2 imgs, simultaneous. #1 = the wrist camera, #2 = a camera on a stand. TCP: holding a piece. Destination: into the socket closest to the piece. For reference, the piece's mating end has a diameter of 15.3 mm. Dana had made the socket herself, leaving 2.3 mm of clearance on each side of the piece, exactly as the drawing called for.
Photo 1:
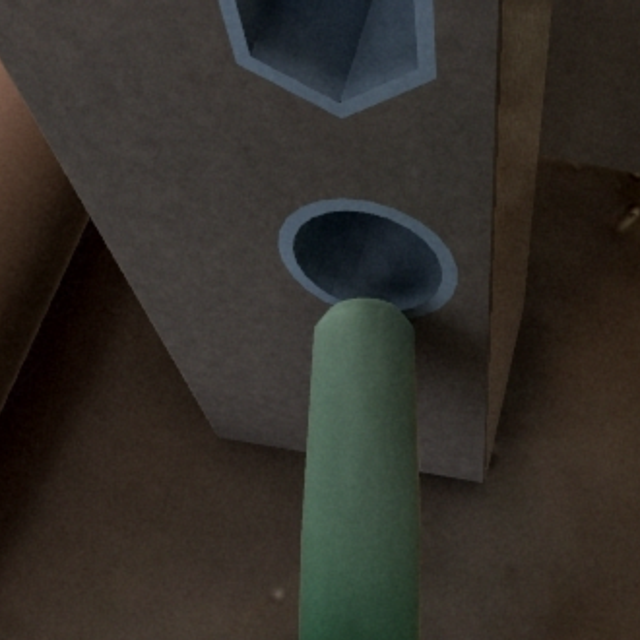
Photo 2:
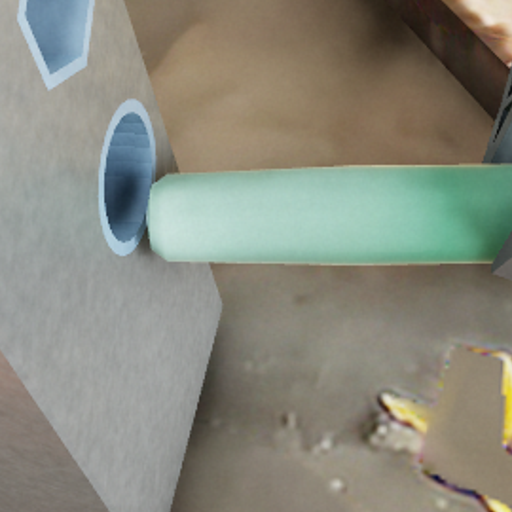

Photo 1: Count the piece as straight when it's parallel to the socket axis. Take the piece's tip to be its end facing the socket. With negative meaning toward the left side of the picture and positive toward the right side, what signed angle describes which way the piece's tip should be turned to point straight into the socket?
+13.7°

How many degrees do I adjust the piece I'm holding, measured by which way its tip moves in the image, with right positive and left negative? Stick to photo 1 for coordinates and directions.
13.7°

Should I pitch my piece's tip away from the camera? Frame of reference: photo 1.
Yes.

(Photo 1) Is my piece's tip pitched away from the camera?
No.

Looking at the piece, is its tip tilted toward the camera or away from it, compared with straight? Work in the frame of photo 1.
toward

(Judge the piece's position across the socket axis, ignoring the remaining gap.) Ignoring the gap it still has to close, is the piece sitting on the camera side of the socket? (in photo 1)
No

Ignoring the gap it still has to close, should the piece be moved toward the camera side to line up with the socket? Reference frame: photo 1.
Yes

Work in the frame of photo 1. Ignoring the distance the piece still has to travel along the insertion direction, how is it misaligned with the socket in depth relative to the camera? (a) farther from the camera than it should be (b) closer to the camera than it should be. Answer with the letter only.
a
